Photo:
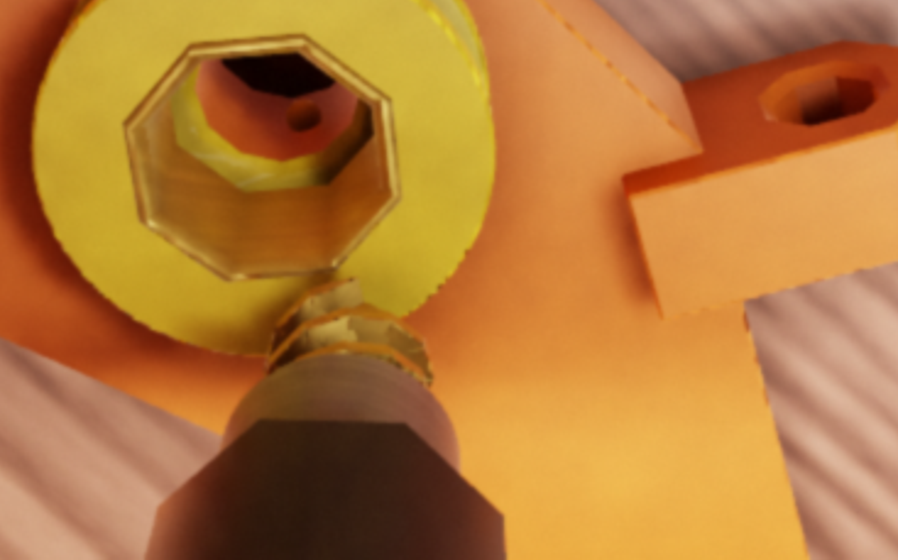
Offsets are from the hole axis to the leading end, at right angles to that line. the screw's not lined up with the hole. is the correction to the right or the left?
to the left
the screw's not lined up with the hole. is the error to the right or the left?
to the right
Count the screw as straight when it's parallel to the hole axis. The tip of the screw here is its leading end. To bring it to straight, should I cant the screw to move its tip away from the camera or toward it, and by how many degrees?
Tip toward the camera, 4°
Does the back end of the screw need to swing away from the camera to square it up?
Yes
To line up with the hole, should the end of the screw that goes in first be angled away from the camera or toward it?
toward
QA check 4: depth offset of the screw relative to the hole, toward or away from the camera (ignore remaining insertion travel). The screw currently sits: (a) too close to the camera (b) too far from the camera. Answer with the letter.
b
